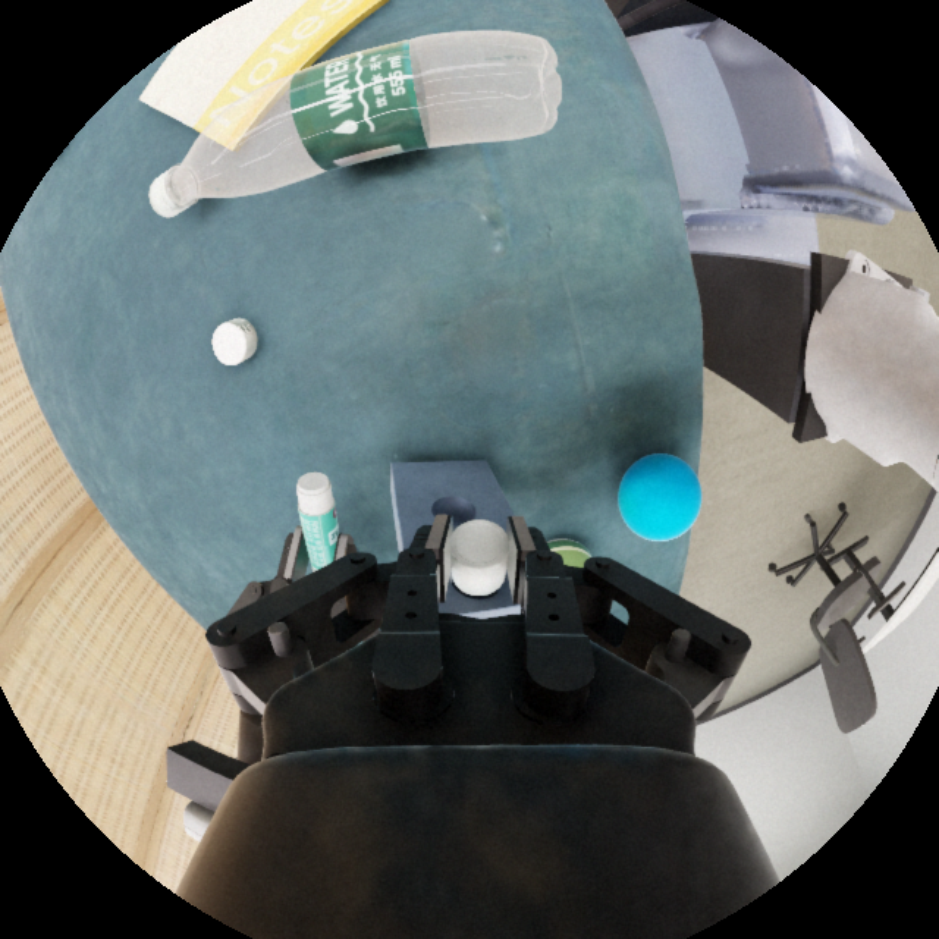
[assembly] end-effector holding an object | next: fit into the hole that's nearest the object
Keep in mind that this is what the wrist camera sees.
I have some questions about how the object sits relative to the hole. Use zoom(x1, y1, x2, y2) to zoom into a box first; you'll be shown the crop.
zoom(400, 490, 550, 640)
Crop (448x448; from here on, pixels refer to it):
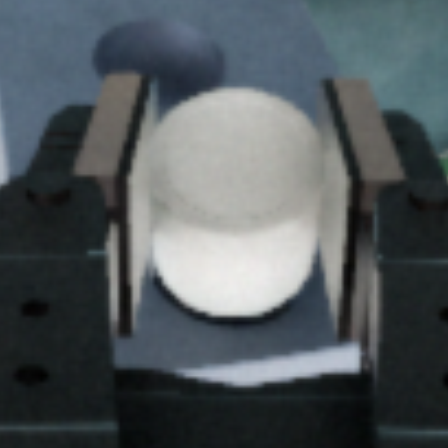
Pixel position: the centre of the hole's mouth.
(228, 261)
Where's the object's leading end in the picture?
(233, 246)
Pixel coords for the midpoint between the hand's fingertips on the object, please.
(236, 156)
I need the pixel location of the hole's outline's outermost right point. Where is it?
(308, 278)
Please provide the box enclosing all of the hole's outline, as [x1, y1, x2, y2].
[146, 201, 308, 327]
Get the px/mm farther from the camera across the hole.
4.8
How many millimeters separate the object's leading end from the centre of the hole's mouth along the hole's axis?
3.3 mm
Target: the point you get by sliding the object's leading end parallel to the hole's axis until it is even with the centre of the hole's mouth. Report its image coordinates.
(230, 259)
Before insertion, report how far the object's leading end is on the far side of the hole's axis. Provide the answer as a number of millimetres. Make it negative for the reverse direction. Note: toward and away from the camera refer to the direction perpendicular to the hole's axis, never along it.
0.6
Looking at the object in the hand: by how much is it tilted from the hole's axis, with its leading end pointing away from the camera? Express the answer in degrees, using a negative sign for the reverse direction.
12.3
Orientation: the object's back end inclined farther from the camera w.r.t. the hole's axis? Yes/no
No
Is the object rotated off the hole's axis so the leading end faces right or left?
Right
